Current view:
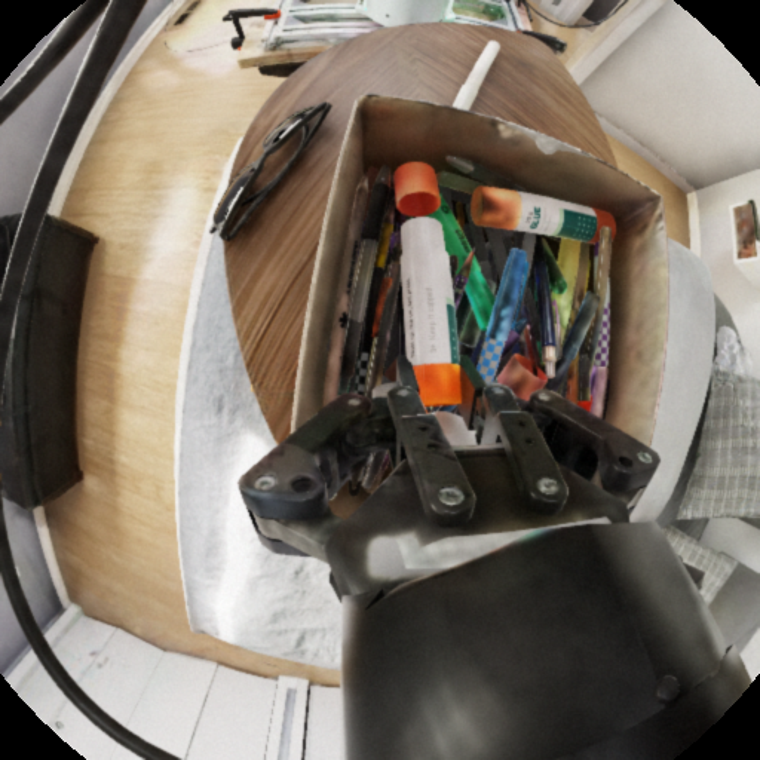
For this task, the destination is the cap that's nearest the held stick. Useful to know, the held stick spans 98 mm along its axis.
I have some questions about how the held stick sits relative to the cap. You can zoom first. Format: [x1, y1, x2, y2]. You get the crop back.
[280, 120, 550, 390]
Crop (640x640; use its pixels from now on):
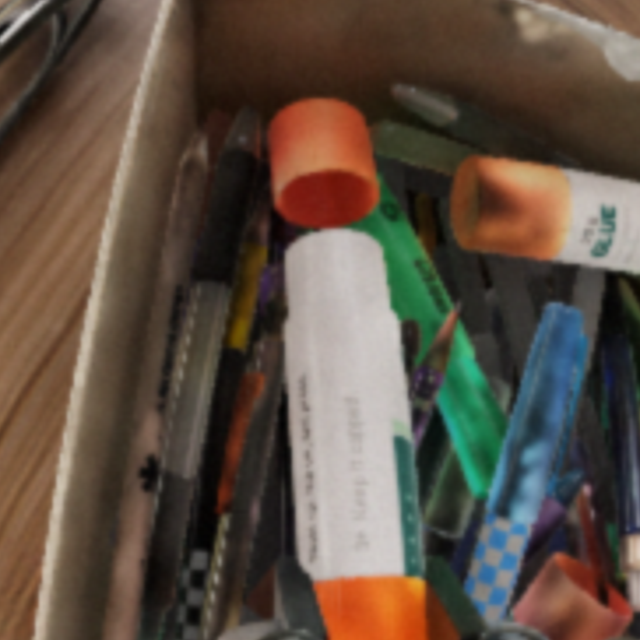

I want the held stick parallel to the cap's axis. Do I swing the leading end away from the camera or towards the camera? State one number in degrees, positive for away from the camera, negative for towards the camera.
1

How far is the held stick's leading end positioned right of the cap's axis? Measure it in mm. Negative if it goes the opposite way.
-0.2
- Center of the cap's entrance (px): [326, 199]
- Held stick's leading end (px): [333, 256]
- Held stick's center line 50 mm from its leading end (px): [352, 450]
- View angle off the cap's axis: 52°
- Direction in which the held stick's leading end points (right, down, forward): [-0.04, -0.99, 0.12]
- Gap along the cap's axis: 17.9 mm
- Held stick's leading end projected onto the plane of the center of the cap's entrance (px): [326, 199]
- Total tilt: 1°
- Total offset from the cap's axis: 0.3 mm
